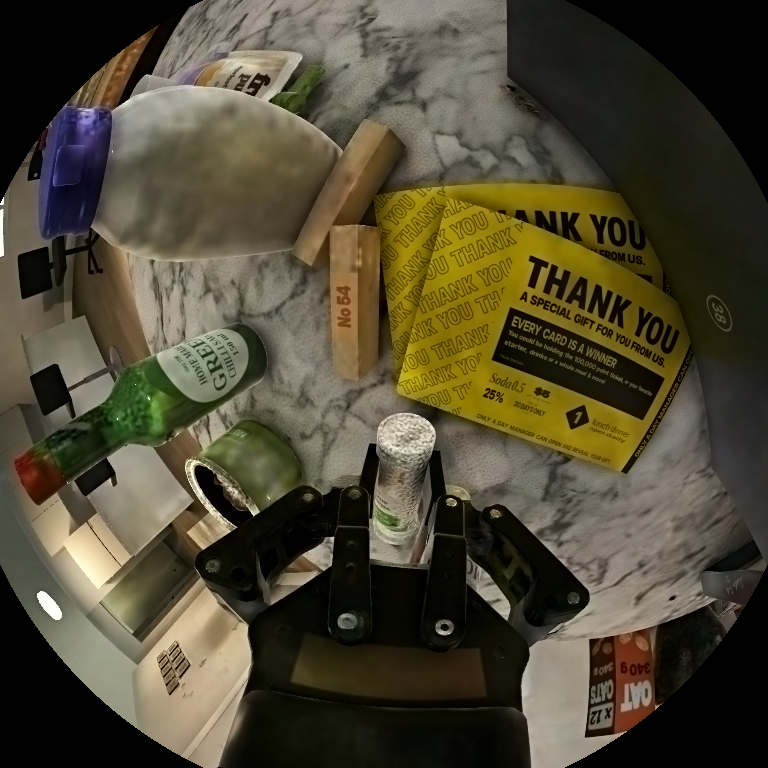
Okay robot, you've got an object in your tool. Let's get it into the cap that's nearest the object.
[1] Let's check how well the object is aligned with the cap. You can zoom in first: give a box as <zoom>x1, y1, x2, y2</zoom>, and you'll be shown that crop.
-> <zoom>290, 410, 440, 560</zoom>
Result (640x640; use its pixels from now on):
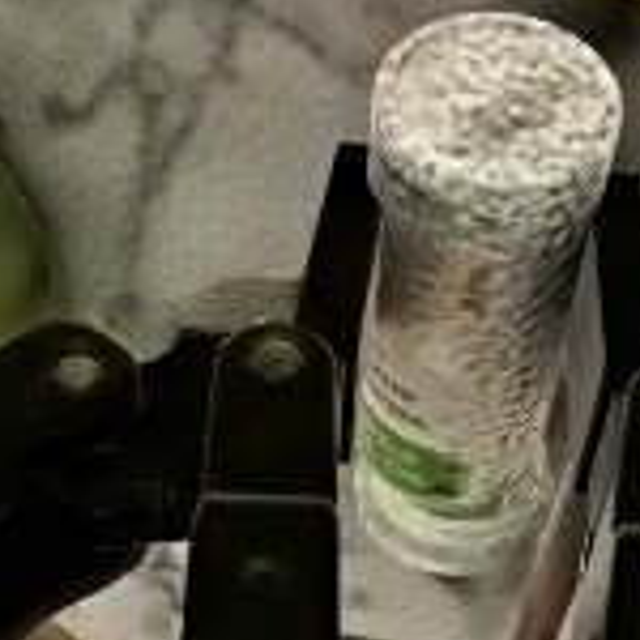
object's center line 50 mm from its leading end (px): [473, 269]
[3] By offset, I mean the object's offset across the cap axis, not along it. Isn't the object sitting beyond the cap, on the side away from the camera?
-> No
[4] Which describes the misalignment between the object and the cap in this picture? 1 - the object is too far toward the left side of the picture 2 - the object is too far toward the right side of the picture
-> 1
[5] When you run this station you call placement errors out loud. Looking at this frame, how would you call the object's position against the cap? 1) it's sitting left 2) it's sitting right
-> 1
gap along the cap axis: 3.0 mm
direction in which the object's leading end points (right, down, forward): [-0.05, 0.82, 0.58]
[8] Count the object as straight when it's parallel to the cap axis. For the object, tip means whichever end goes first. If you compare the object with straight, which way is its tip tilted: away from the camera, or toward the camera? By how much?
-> Away from the camera, 11 degrees
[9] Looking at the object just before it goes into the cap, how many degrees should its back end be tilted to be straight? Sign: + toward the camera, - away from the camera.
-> -11°
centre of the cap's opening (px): [461, 452]
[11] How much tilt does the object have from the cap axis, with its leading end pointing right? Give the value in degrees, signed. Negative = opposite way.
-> 0
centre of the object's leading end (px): [444, 451]
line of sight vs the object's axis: 29°
